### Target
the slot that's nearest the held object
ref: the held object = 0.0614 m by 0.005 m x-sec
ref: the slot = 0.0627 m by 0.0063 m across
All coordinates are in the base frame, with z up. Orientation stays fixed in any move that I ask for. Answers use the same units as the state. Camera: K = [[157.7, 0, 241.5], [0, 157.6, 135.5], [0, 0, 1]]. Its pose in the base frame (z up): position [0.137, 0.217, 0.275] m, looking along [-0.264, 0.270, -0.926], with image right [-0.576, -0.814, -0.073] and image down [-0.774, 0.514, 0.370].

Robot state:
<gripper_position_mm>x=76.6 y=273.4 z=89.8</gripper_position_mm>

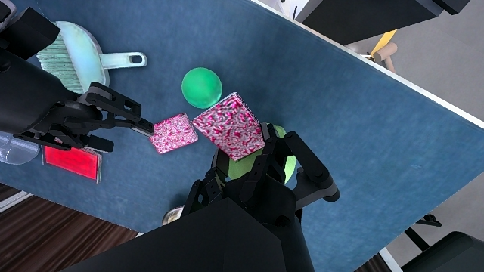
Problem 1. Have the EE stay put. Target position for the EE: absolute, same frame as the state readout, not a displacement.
x=76.6 y=273.4 z=89.8
